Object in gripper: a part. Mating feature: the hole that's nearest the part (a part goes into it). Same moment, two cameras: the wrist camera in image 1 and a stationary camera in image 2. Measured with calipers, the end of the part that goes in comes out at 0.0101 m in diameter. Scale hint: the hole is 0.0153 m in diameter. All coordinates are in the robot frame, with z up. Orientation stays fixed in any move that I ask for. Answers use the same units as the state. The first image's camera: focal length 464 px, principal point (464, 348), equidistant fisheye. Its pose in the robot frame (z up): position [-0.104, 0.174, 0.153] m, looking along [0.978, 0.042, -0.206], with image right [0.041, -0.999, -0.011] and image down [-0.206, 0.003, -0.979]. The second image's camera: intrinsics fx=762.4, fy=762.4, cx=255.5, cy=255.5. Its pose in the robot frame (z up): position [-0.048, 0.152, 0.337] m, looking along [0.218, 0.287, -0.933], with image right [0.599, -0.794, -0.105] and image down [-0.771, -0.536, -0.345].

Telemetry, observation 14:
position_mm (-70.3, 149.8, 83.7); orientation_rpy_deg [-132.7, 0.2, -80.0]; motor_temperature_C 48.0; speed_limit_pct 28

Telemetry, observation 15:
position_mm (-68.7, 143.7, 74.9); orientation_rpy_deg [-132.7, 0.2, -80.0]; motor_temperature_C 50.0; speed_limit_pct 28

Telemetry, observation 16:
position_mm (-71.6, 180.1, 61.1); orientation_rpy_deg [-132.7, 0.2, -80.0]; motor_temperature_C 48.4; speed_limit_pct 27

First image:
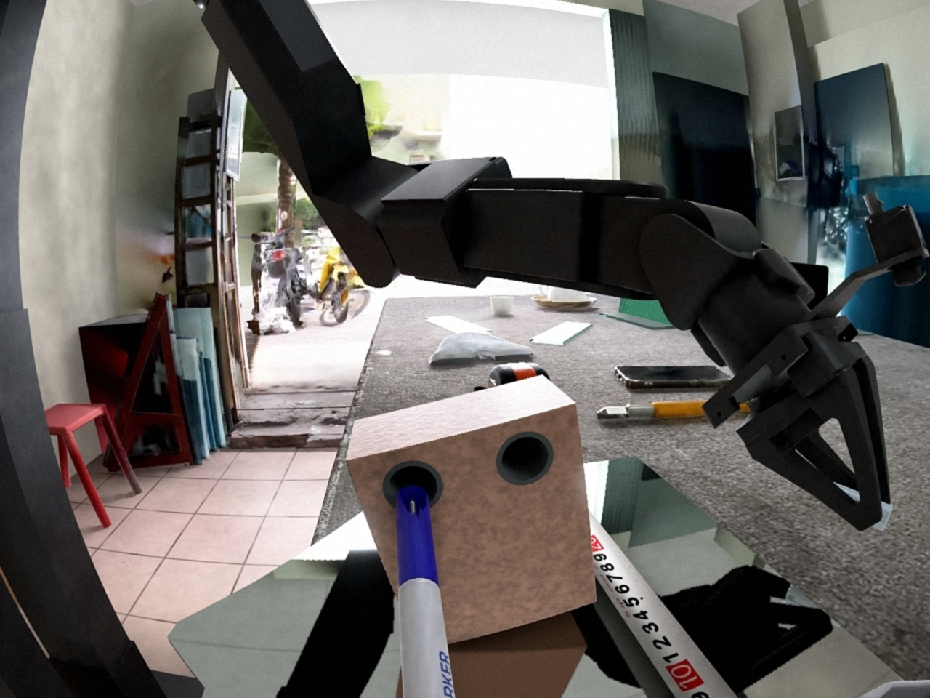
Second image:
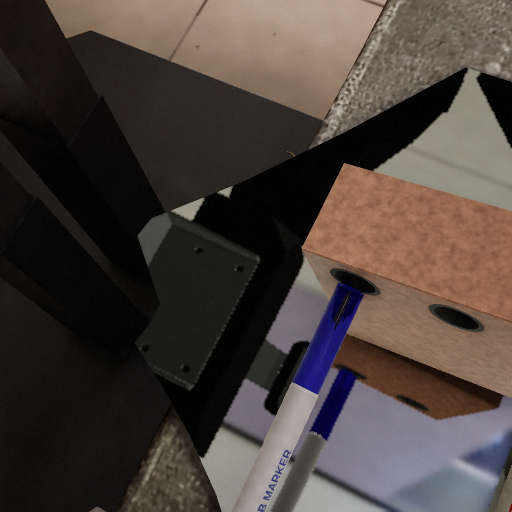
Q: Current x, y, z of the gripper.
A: (-71.6, 180.1, 61.1)

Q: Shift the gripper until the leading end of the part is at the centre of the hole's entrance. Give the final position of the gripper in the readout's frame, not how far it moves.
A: (-69.4, 180.0, 63.4)

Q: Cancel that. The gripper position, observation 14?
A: (-70.3, 149.8, 83.7)
